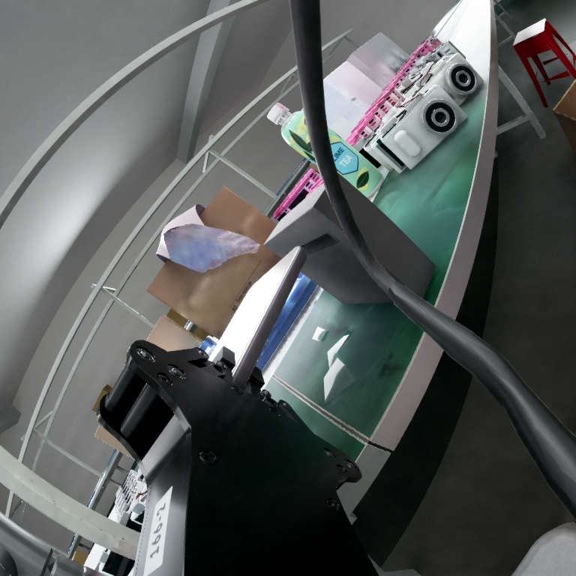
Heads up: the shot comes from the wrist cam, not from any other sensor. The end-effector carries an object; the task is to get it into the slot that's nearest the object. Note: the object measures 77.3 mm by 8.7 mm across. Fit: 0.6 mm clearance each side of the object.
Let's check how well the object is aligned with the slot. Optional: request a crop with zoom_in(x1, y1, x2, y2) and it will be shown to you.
zoom_in(180, 210, 420, 450)
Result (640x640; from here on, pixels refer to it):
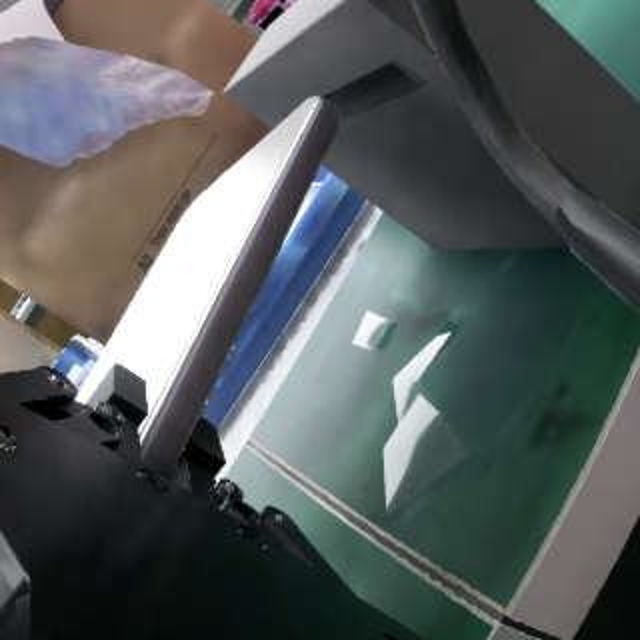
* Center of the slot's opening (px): x=343, y=103
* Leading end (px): x=260, y=160
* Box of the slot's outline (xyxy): [286, 62, 421, 132]
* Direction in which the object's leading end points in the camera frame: [0.35, -0.71, 0.61]

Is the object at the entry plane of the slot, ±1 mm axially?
No
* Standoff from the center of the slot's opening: 29.3 mm
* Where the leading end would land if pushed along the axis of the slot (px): x=312, y=79

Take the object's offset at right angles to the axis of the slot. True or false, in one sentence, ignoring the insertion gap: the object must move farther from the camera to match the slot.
True, it must move farther from the camera.

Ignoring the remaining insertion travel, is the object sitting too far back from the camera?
No.

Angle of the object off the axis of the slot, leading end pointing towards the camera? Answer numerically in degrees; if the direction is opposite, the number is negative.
-24

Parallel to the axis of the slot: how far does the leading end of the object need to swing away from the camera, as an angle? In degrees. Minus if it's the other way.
-24

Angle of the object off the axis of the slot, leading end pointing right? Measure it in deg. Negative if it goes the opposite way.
-4

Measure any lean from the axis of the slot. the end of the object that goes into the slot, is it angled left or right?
left

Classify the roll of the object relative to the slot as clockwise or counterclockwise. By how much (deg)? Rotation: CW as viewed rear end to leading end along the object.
0°
